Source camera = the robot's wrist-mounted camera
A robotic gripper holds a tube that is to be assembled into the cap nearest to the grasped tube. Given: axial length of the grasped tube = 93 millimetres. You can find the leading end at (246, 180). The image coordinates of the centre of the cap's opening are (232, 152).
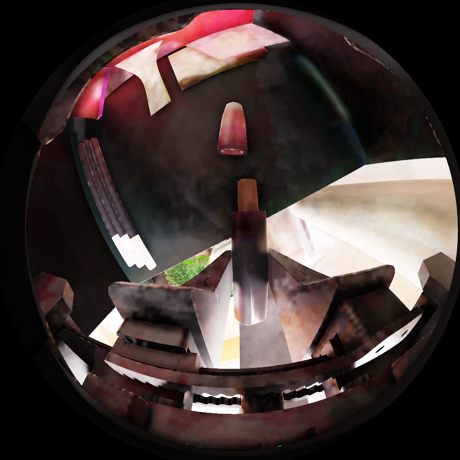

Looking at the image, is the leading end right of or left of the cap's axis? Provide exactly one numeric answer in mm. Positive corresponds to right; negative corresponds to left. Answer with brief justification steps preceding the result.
Leading end at (246, 180), cap at (232, 152)
Gap along the axis ≈ 18.0 mm
Pushed straight in, it lands at (247, 152)
Its miss has a component of 15.8 px right
Scale that way ≈ 1.6 px/mm
Offset = 15.8 / 1.6 = 9.9 mm
Answer: +9.9
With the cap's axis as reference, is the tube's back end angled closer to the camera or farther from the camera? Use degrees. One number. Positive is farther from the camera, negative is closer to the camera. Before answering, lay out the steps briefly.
Leading end at (246, 180)
50 mm back along its center line: (250, 260)
If it were straight, that would be at (241, 257)
The difference has a component of 4.5 px closer to the camera
At about 0.6 px/mm, that's 4.5 / 0.6 = 7.5 mm
Its back end leans asin(7.5 / 50) = 9° that way, so its leading end points farther from the camera
Answer: -9
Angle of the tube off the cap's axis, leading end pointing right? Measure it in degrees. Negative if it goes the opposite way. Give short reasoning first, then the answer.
Leading end at (246, 180)
50 mm back along its center line: (250, 260)
If it were straight, that would be at (241, 257)
The difference has a component of 7.6 px right
At about 1.53 px/mm, that's 7.6 / 1.53 = 5.0 mm
Its back end leans asin(5.0 / 50) = 6° that way, so its leading end points left
Answer: -6
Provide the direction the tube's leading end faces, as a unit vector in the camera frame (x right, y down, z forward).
[-0.05, -1.00, -0.07]
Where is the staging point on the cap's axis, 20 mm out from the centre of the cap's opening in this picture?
(230, 183)
